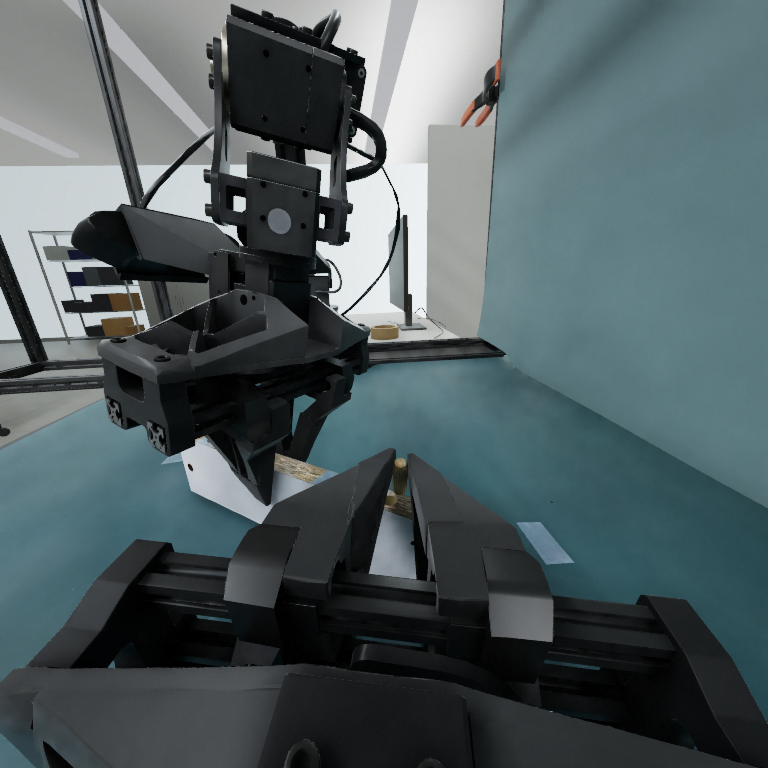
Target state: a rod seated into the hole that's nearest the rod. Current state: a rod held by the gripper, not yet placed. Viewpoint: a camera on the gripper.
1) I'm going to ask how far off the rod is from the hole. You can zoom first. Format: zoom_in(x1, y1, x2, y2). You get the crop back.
zoom_in(340, 420, 450, 530)
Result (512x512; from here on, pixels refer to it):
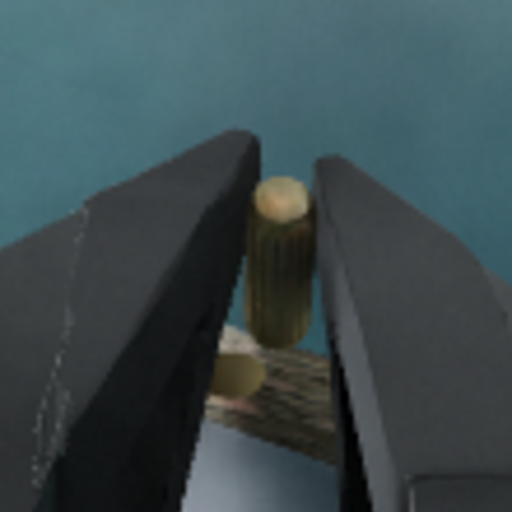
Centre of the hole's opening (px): [230, 375]
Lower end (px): [276, 329]
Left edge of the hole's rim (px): [195, 375]
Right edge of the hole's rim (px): [265, 374]
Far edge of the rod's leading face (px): [275, 302]
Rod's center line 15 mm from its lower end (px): [280, 252]
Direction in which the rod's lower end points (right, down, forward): [0.01, 0.78, 0.62]
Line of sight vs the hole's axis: 51 degrees
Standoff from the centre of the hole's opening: 3.8 mm
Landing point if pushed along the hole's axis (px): [277, 356]
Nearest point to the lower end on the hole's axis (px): [229, 347]
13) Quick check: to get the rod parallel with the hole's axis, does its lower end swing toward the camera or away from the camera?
Toward
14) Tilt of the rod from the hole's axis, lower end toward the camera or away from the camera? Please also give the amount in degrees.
20 degrees away
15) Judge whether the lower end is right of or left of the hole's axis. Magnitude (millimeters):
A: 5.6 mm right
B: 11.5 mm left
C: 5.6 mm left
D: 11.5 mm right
A
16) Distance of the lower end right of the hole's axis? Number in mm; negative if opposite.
5.6
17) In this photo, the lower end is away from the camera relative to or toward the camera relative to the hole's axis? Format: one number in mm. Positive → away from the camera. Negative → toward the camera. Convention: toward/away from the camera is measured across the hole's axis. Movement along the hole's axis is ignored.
3.2
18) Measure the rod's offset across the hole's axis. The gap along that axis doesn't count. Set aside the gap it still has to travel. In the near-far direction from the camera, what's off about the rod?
It's too far from the camera.
